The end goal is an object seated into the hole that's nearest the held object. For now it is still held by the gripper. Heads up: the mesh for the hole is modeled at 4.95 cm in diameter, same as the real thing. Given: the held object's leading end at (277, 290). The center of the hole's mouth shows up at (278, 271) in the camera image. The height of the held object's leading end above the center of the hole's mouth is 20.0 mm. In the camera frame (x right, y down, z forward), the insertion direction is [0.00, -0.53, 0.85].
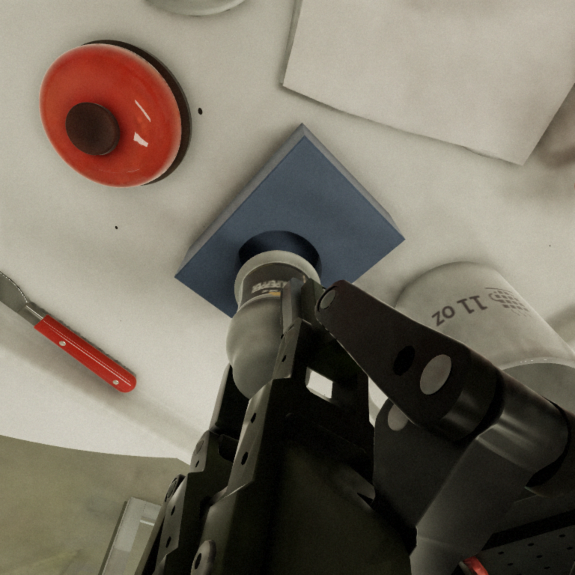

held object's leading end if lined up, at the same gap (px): (277, 289)
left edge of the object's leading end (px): (234, 287)
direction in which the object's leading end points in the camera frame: [0.01, -0.45, 0.89]

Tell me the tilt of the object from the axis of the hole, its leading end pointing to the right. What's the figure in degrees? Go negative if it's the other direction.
1
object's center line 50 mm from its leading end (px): (273, 346)

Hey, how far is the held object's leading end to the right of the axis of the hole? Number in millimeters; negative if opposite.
0.4

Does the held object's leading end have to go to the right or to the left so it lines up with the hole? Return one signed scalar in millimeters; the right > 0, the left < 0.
-0.4

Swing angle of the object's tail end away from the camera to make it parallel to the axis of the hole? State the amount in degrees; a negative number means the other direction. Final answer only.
5
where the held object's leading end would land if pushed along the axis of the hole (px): (278, 271)
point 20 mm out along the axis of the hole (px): (277, 289)
